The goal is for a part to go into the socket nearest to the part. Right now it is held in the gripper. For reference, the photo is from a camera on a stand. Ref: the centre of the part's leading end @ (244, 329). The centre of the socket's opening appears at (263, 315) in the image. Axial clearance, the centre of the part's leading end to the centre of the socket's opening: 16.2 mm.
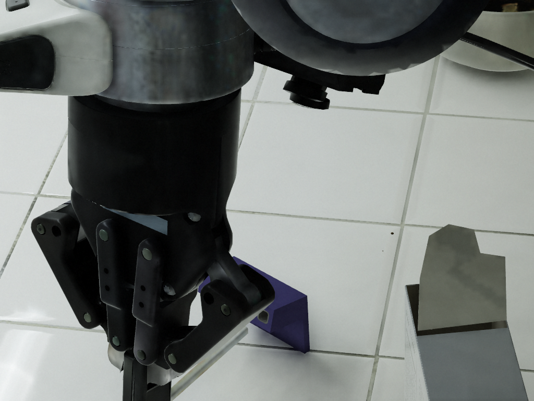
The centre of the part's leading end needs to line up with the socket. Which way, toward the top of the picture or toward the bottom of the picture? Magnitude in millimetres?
2.3 mm up
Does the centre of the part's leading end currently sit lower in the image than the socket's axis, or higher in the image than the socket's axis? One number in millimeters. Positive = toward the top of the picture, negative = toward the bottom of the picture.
-2.3
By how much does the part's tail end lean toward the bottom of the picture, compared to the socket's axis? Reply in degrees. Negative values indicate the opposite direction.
15
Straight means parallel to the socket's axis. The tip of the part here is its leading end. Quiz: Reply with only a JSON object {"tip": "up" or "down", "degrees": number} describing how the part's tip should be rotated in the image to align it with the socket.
{"tip": "down", "degrees": 15}
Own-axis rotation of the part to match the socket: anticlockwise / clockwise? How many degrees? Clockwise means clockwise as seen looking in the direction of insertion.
Hard to tell from this view: somewhere between 26° clockwise and 10° anticlockwise. A closer look or another angle would help.
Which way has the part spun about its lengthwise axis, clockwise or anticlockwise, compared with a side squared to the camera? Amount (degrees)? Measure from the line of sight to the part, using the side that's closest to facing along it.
Can't tell exactly from this view: probably between 6° anticlockwise and 42° anticlockwise. A closer look or another angle would help.
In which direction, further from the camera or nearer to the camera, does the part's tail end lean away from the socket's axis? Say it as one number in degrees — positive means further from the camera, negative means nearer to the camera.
7
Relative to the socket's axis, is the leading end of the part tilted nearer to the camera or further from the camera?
nearer
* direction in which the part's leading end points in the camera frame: [0.60, -0.50, 0.63]
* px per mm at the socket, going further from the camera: 1.4
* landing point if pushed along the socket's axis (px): (264, 320)
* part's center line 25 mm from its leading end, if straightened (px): (211, 343)
